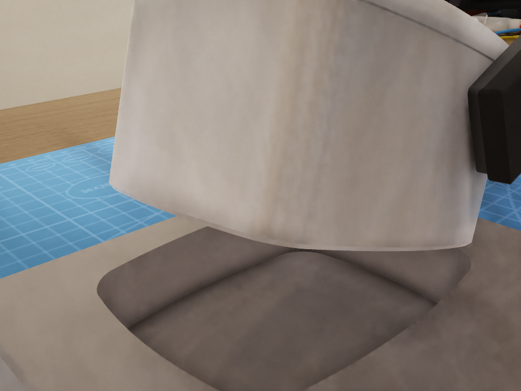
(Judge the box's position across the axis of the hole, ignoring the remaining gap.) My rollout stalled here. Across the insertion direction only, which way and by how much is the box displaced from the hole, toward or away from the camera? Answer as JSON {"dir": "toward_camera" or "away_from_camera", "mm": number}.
{"dir": "away_from_camera", "mm": 0.7}
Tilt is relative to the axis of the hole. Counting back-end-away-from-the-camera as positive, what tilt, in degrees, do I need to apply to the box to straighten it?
-17 degrees
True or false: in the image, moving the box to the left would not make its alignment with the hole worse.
True
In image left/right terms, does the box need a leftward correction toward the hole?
Yes
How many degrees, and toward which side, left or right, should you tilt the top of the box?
9 degrees, left
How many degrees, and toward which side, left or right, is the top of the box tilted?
9 degrees, right
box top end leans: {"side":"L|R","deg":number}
{"side":"R","deg":9}
